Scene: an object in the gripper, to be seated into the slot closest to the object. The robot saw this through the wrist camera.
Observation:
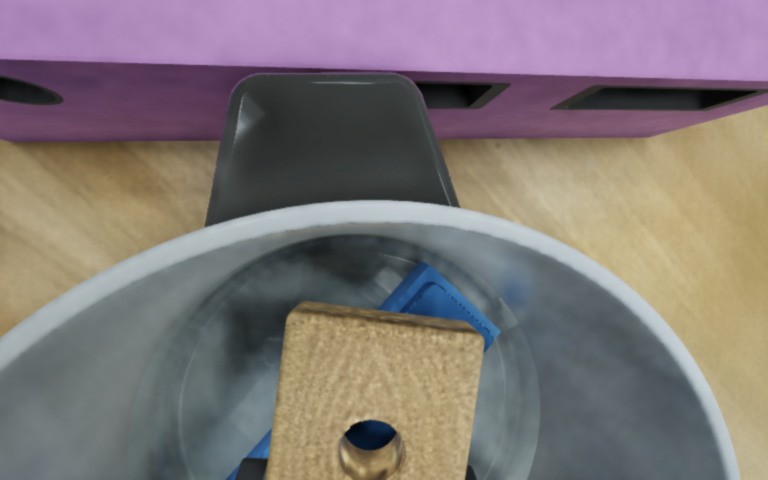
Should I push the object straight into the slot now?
No. Swing the object's back end 11 deg to the right and 3 deg further from the camera, pivoting on its leading end. Twist it 7 deg clockwise, as seen from its back end. Shift the object 2.0 mm to the right. Then slide it straight in.

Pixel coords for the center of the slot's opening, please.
x=385, y=95

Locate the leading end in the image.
x=386, y=316

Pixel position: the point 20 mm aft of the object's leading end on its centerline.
x=374, y=406

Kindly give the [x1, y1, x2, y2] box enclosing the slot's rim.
[275, 80, 494, 107]

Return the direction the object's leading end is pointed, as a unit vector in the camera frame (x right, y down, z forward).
[0.14, -0.99, -0.02]

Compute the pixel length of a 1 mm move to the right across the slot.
4.8

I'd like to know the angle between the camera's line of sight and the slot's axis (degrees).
68 deg

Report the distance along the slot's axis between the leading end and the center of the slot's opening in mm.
46.5 mm

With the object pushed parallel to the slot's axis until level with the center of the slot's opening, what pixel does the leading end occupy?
x=376, y=95

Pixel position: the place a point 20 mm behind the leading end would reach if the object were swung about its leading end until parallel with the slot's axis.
x=391, y=404

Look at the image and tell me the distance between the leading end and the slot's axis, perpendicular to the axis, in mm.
2.1 mm
